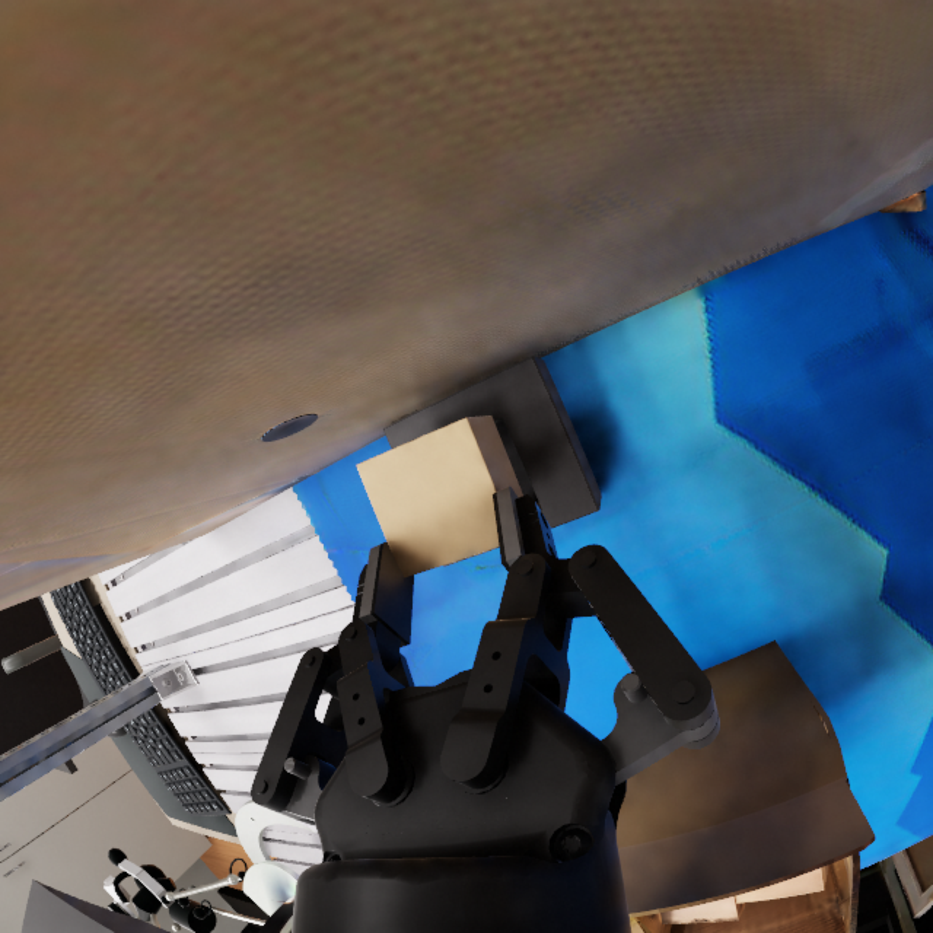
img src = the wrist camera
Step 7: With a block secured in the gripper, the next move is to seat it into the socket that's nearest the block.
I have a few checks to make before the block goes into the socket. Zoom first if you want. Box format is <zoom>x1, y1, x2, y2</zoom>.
<zoom>360, 310, 650, 600</zoom>
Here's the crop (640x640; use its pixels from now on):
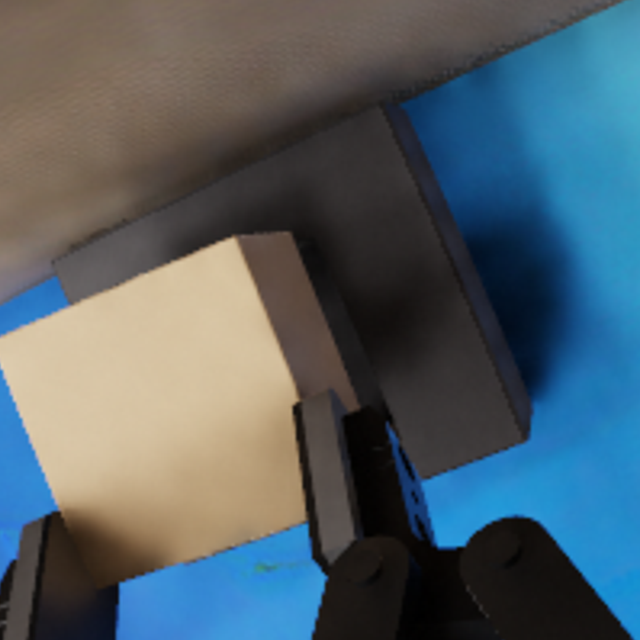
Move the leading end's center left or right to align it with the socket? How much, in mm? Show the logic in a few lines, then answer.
Leading end at (228, 380), socket at (260, 379)
Gap along the axis ≈ 19.0 mm
Pushed straight in, it lands at (253, 364)
Its miss has a component of 7.1 px left
Scale that way ≈ 4.19 px/mm
Offset = 7.1 / 4.19 = 1.7 mm
Answer: right, 1.7 mm
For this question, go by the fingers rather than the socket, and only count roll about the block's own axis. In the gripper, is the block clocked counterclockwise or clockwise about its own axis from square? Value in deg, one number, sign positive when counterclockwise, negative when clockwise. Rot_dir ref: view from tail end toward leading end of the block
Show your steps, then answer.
Across its leading end, its midline runs from (186, 274) to (270, 485)
Square in the fingers, that would run from (179, 277) to (277, 482)
So it's rolled about 4° clockwise
Answer: -4
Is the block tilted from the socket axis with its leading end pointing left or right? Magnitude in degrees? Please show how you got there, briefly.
Leading end at (228, 380)
30 mm back along its center line: (190, 404)
If it were straight, that would be at (180, 409)
The difference has a component of 10.0 px right
At about 5.06 px/mm, that's 10.0 / 5.06 = 2.0 mm
Its tail end leans asin(2.0 / 30) = 4° that way, so its leading end points left
Answer: left, 4 degrees
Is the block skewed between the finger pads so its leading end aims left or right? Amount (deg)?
right, 1 degree
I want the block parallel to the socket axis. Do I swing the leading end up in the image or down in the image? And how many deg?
up, 2 degrees
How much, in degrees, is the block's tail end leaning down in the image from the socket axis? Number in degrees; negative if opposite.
-2
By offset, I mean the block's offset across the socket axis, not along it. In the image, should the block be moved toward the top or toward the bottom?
Bottom
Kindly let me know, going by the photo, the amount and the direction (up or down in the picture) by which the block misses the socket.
Up, 3.3 mm
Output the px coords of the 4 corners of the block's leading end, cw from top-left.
(88, 315), (290, 230), (376, 447), (171, 519)
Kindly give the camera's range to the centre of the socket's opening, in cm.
24.6 cm
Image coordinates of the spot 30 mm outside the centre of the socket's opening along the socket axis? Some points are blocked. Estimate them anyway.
(220, 406)
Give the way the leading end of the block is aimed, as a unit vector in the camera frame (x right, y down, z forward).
[0.23, -0.12, 0.97]
